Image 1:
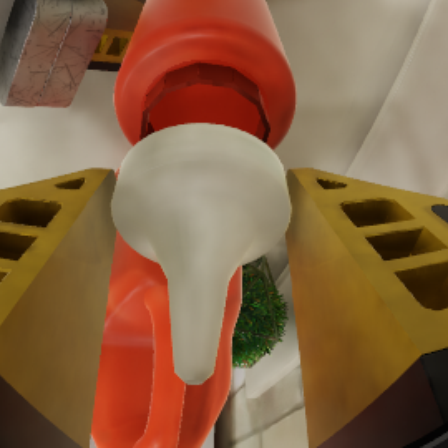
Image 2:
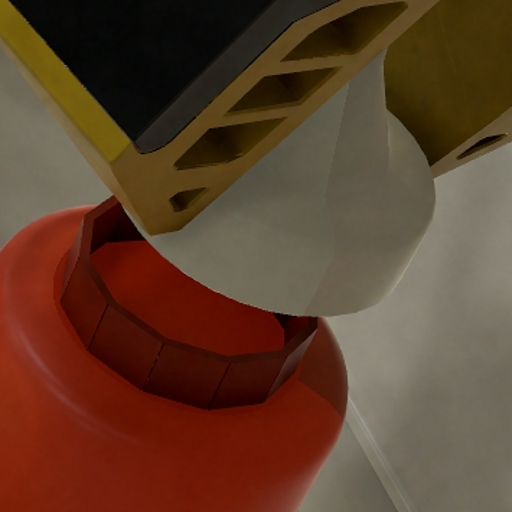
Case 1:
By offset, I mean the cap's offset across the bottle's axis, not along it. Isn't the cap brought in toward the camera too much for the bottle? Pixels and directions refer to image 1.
No
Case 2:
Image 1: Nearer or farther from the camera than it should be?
farther
